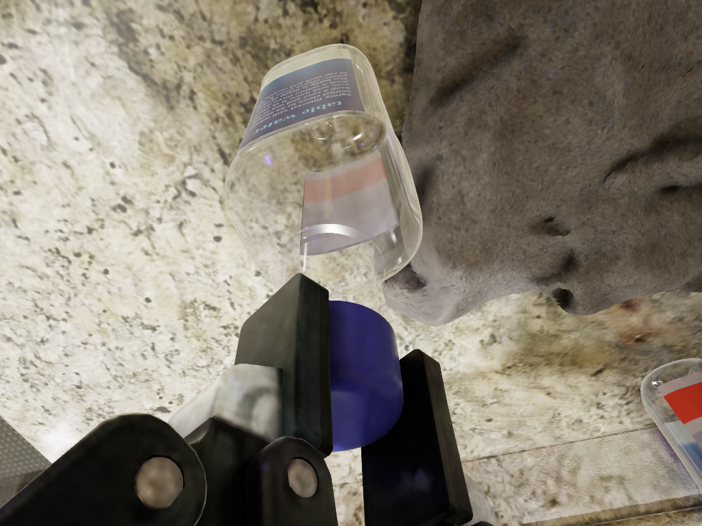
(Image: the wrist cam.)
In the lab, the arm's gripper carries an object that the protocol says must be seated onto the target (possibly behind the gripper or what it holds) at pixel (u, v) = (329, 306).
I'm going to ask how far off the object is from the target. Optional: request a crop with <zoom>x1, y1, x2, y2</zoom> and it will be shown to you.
<zoom>240, 220, 460, 440</zoom>
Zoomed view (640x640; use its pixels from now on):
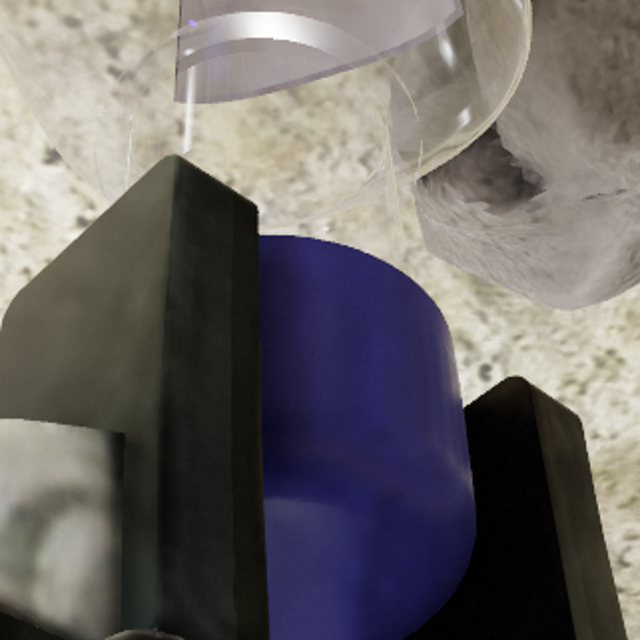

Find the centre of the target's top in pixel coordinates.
[261, 252]

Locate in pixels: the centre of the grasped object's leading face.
[263, 369]

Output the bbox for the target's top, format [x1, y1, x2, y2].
[117, 135, 404, 356]

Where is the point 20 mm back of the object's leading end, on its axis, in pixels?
[268, 587]

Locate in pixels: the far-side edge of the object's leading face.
[265, 485]

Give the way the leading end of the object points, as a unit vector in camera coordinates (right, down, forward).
[-0.05, -0.63, 0.77]

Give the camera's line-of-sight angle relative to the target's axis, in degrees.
40°

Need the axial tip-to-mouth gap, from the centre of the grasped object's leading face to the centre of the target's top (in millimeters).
12.6 mm

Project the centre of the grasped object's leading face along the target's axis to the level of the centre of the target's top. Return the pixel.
[262, 268]

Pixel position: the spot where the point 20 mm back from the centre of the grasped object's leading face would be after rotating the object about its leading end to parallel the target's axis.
[267, 573]

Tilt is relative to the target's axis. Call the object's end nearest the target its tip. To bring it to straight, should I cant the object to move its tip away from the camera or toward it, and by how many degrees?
Tip away from the camera, 5°

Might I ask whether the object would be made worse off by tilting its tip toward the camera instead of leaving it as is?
Yes

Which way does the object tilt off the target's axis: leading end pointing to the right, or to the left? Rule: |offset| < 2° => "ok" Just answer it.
ok

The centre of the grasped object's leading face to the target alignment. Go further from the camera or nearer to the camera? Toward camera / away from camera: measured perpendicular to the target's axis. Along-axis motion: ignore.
nearer

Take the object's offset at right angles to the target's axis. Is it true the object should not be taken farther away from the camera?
Yes

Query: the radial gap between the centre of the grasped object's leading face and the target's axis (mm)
1.9 mm
